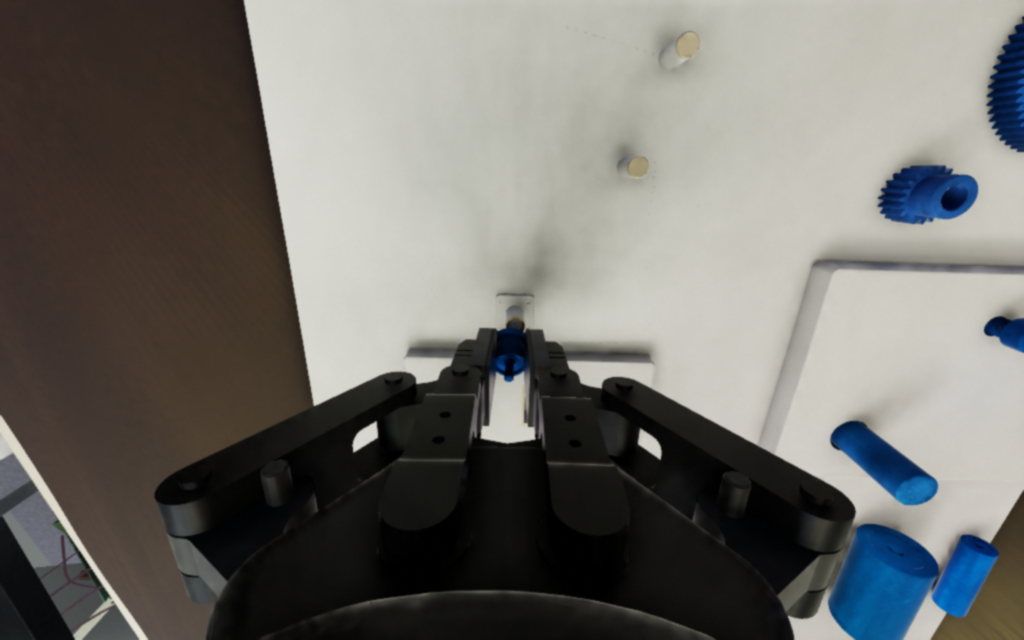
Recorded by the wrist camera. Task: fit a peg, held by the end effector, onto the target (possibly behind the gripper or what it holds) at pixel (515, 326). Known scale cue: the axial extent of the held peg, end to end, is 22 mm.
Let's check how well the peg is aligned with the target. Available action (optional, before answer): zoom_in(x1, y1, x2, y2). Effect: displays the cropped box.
zoom_in(460, 300, 570, 410)
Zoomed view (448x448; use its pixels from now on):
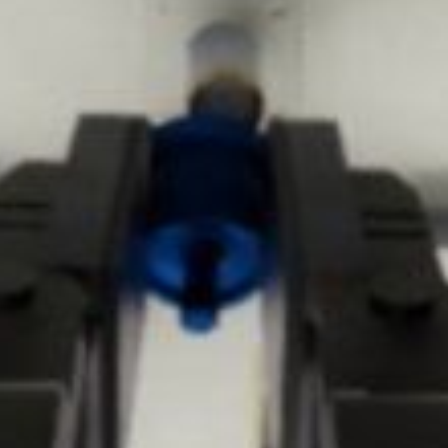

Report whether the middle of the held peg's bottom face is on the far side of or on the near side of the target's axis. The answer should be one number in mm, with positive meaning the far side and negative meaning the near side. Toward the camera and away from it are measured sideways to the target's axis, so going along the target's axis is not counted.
4.4

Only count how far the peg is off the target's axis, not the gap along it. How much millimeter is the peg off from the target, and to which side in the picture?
1.8 mm to the left

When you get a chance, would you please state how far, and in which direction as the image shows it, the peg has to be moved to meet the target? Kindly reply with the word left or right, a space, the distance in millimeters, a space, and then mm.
right 1.8 mm

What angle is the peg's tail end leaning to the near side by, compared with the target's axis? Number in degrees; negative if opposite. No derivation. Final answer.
-20

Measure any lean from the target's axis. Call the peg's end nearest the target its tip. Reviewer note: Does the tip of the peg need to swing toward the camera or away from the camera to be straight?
The tip needs to swing 20° away from the camera.

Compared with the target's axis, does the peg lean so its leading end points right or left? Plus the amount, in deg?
right, 1 deg

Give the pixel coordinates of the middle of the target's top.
(225, 107)

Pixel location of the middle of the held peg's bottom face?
(207, 159)

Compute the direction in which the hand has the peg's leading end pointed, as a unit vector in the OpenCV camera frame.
[0.03, -0.66, 0.75]

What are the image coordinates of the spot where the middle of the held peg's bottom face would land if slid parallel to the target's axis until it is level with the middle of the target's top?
(208, 146)

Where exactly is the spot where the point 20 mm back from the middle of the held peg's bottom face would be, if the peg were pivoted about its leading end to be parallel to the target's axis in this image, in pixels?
(205, 247)
